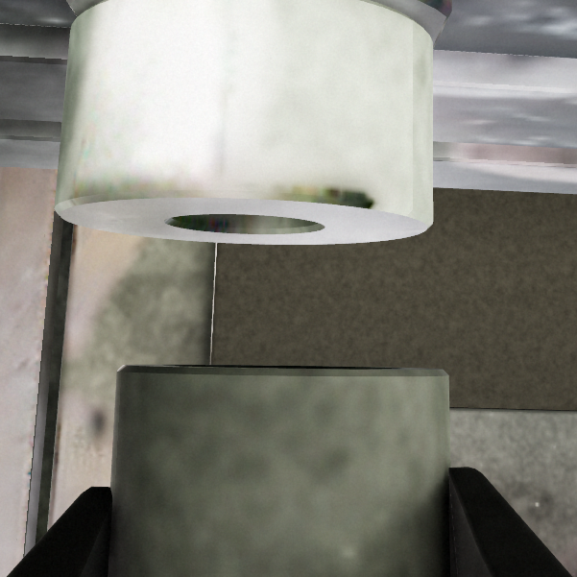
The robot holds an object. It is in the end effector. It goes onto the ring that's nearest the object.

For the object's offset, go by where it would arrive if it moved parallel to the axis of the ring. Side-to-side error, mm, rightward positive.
4.7 mm
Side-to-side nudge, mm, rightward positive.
-4.7 mm
